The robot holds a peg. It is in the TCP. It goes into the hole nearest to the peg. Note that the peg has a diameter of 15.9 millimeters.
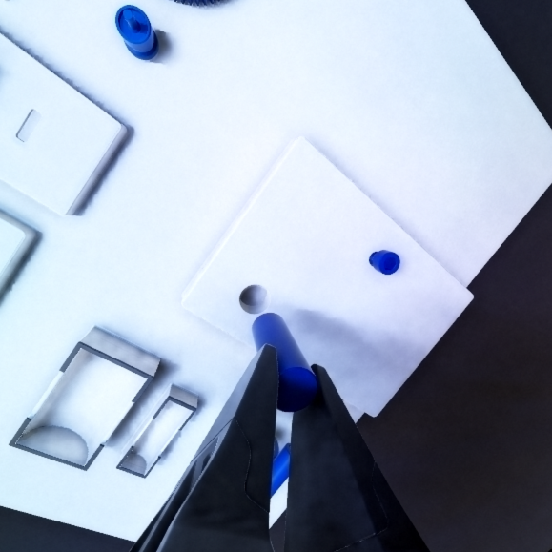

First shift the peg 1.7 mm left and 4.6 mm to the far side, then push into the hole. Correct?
No. That move goes the wrong way. Shift the peg 1.7 mm left and 4.6 mm to the near side. Then slide it straight in.
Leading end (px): (268, 328)
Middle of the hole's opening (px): (255, 299)
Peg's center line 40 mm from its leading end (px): (287, 375)
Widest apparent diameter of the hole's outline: 31 px
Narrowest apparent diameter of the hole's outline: 29 px
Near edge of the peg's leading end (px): (263, 313)
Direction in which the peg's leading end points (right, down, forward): [-0.24, -0.27, 0.93]
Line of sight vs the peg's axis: 25 degrees
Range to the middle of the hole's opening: 16.9 cm
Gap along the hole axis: 31.2 mm
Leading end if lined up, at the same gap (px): (262, 321)
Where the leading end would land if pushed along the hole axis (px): (260, 305)
